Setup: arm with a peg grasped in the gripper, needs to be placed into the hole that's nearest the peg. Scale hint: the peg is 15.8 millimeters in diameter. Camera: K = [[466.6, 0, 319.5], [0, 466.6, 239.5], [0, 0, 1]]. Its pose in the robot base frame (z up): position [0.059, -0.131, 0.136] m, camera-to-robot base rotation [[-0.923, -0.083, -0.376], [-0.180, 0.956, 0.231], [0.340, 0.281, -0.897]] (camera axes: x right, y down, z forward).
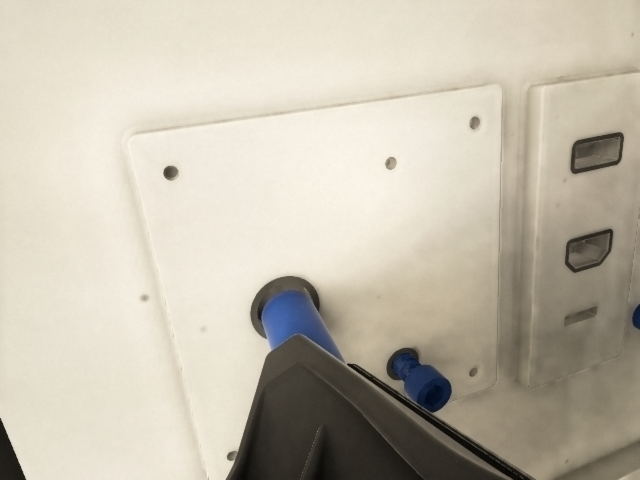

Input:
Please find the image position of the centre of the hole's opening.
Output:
[285, 309]

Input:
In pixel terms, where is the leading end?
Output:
[288, 313]

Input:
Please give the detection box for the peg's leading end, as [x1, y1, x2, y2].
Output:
[261, 289, 314, 337]

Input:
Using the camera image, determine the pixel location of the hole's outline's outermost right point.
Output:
[313, 305]

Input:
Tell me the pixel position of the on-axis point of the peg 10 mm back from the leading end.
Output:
[295, 332]

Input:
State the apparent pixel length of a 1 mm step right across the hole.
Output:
3.3

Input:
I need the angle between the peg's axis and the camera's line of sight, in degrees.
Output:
33°

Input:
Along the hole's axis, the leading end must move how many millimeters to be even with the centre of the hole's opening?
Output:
2.3 mm

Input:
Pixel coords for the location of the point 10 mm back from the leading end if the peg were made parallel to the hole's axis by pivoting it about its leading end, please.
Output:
[298, 329]

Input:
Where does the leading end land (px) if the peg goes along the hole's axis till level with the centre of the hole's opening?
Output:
[285, 310]

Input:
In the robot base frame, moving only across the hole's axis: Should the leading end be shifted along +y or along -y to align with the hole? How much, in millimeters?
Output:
-y, 0.2 mm

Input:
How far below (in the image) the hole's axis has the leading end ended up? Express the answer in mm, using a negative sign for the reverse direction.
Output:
0.2

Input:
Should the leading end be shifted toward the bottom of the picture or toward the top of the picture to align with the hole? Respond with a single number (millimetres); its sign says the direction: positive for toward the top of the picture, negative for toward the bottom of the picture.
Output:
0.2

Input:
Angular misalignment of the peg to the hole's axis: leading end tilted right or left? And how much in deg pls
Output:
Right, 4°

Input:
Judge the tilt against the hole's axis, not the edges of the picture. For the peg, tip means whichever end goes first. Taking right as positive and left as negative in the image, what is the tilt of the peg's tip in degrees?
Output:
4°

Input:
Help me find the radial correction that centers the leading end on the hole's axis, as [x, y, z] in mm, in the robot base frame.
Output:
[0.0, -0.2, 0.0]

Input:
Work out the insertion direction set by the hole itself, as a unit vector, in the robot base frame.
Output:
[0.00, 0.00, -1.00]

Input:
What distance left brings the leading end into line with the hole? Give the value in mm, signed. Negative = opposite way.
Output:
0.0

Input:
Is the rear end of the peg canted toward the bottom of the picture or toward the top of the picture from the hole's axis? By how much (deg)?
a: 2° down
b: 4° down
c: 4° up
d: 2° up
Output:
b

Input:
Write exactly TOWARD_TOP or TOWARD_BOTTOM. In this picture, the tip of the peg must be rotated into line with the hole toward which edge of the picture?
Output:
TOWARD_BOTTOM
